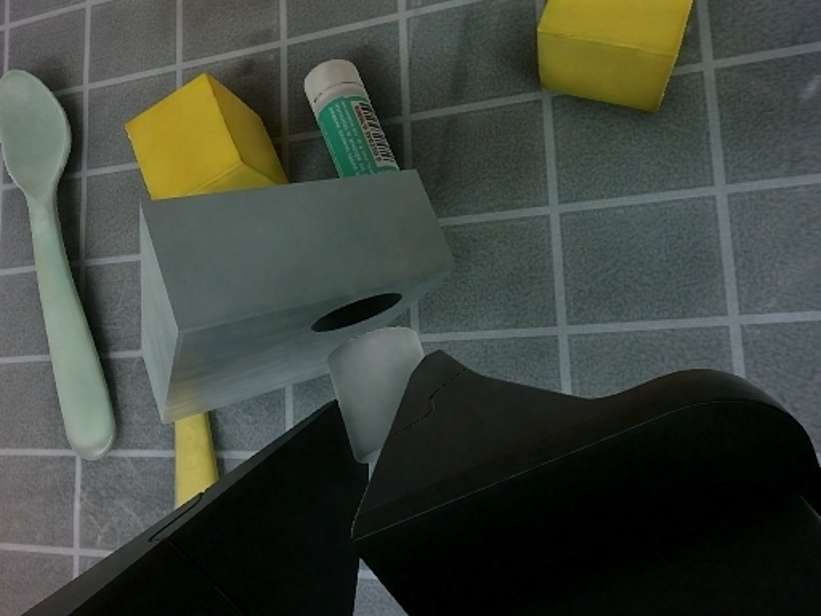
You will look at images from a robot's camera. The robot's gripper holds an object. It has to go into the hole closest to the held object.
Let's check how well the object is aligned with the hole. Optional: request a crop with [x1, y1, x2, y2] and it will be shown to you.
[230, 230, 470, 470]
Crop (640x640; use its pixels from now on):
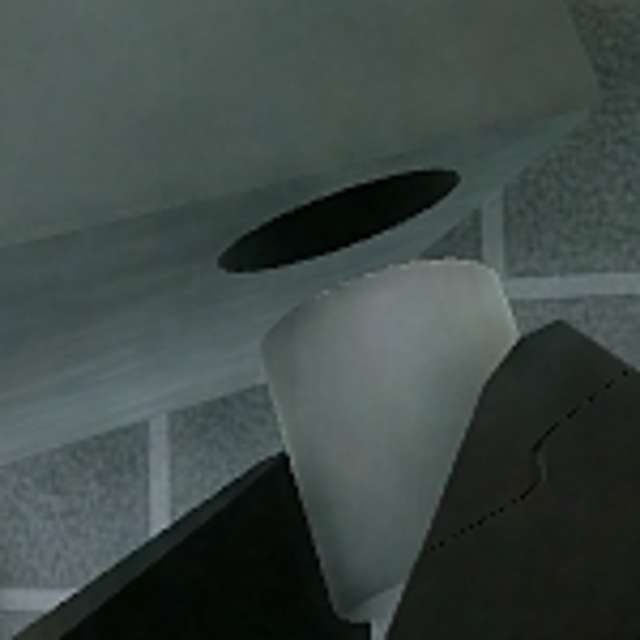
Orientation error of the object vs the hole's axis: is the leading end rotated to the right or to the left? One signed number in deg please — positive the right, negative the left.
3
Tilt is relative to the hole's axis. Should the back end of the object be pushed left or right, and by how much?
Right, 3°
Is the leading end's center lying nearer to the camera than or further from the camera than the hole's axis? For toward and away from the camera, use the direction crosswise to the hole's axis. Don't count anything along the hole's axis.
Nearer
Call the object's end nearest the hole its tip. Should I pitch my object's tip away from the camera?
No.
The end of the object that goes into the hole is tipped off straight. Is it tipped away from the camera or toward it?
away
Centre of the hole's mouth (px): (340, 222)
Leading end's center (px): (379, 315)
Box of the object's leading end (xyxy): [257, 257, 497, 367]
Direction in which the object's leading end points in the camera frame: [-0.31, -0.88, 0.37]
